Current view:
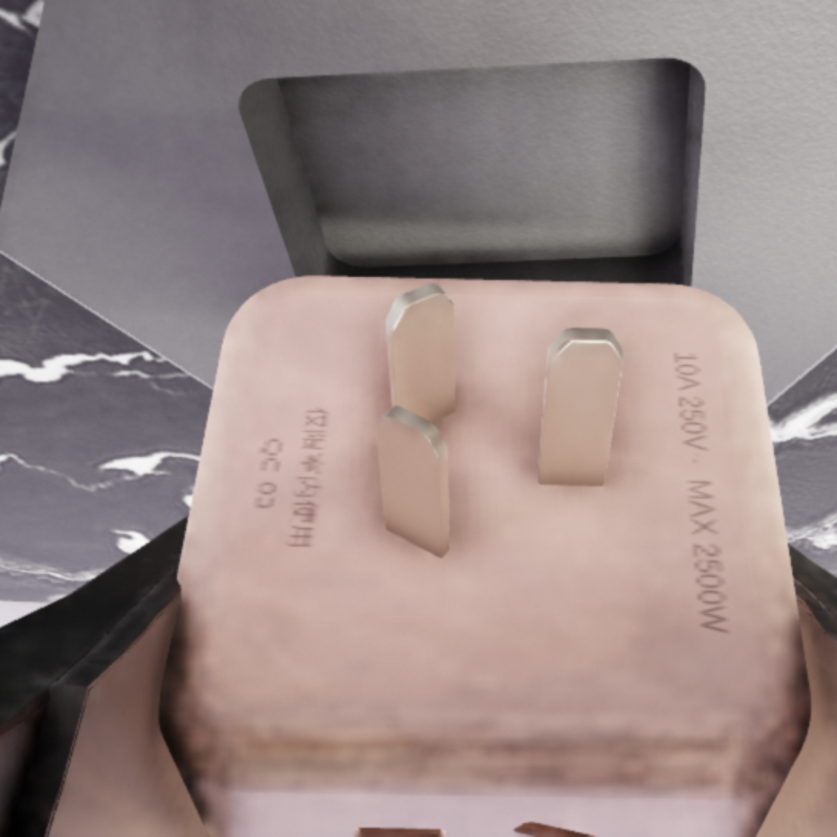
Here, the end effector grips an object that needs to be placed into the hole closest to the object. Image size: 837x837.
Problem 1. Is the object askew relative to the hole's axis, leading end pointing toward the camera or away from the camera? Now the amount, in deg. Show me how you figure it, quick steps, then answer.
If it were straight, the object would be seen about 57° from end-on
It's seen about 53° from end-on
Its rear end leans 57 - 53 = 4° toward the camera, so its leading end points away from the camera
So: Away, 4°
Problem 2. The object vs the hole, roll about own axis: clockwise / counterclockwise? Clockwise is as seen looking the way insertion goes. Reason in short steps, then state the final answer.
Across its leading end, its midline runs from [296, 416] to [681, 424]
Matched to the hole, that would run from [299, 427] to [683, 412]
So it's rolled about 6° clockwise
So: Clockwise
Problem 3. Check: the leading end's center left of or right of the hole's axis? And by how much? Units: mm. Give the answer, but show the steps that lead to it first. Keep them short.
Leading end at [489, 420], hole at [487, 229]
Gap along the axis ≈ 31.5 mm
Pushed straight in, it lands at [493, 232]
Its miss has a component of 6.9 px right
Scale that way ≈ 7.1 px/mm
Offset = 6.9 / 7.1 = 1.0 mm
So: Right, 1.0 mm
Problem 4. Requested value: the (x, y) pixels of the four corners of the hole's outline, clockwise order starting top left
[228, 80], [707, 55], [687, 345], [323, 358]
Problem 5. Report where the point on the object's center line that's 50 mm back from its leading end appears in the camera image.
[481, 808]
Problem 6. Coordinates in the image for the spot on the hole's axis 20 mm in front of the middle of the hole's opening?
[484, 344]
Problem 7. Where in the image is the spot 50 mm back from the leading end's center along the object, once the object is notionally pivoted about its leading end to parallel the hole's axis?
[481, 821]
